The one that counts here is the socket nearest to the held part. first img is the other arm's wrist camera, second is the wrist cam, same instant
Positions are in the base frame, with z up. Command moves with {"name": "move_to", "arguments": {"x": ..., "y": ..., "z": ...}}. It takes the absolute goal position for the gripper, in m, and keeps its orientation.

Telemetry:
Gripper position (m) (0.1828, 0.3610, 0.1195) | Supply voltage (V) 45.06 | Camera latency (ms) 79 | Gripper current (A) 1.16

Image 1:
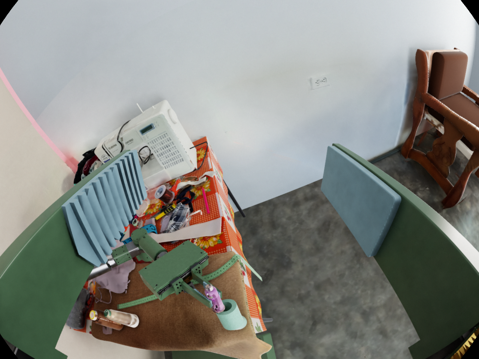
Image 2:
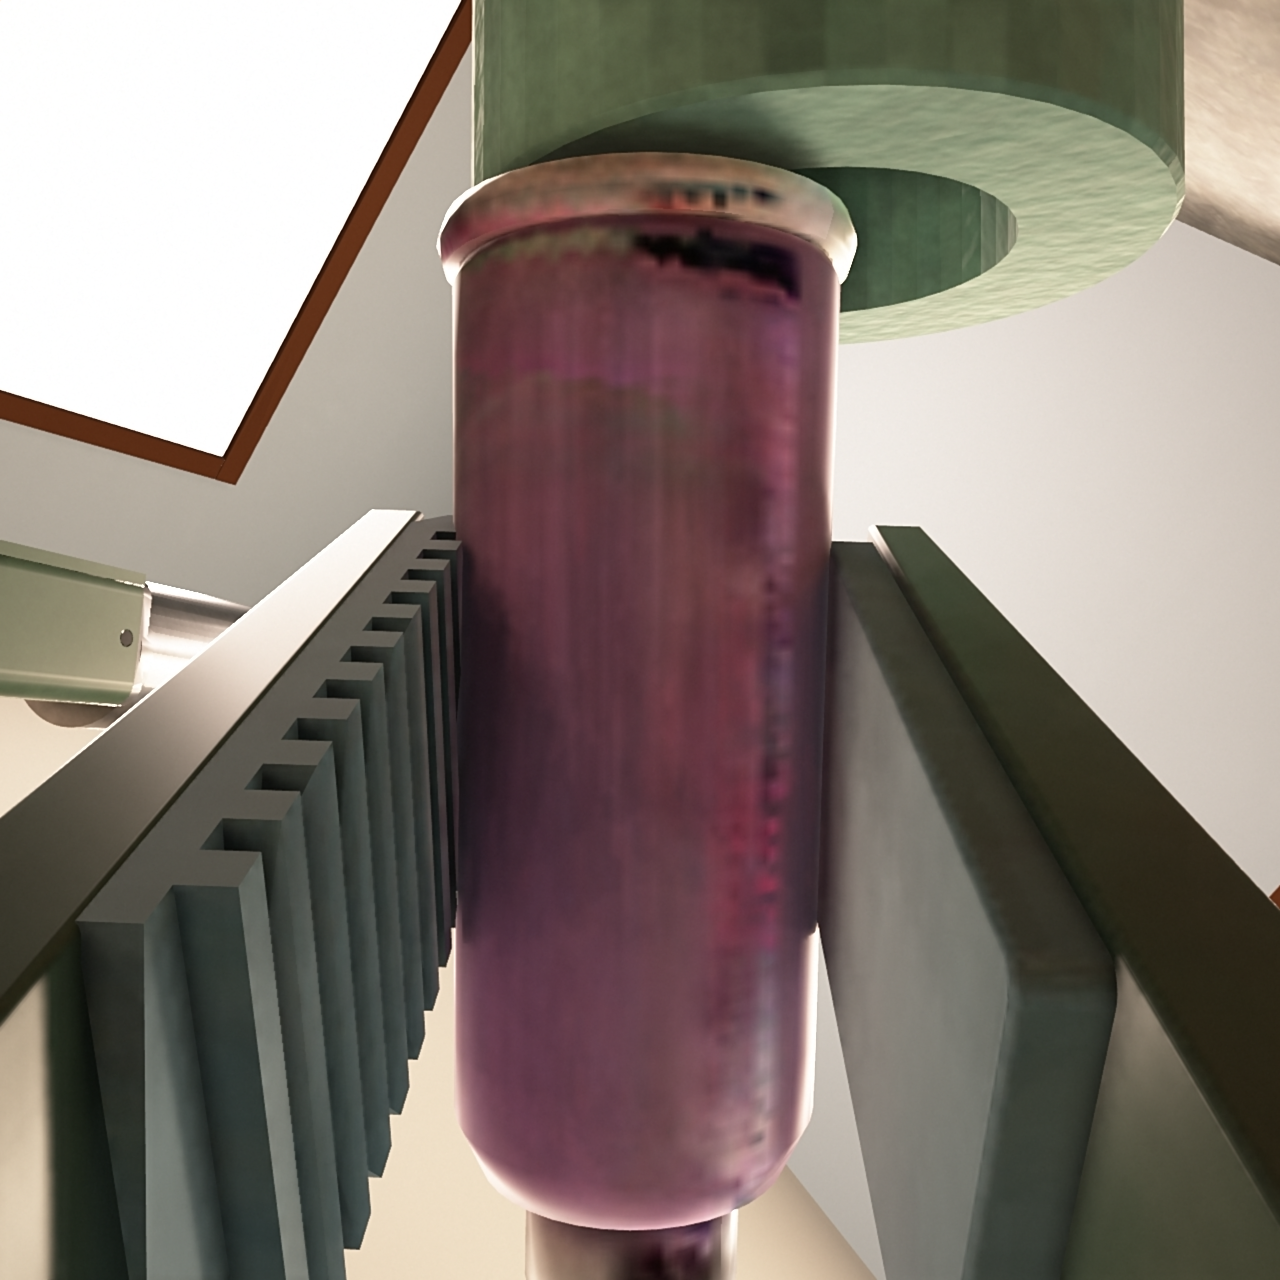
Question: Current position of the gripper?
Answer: (0.1828, 0.3610, 0.1195)
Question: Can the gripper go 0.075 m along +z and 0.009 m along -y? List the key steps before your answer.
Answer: Now at (0.1828, 0.3610, 0.1195)
Move by (0.0000, -0.0090, 0.0750)
x: 0.1828 + 0.0000 = 0.1828
y: 0.3610 - 0.0090 = 0.3520
z: 0.1195 + 0.0750 = 0.1945
Final answer: {"name": "move_to", "arguments": {"x": 0.1828, "y": 0.3520, "z": 0.1945}}
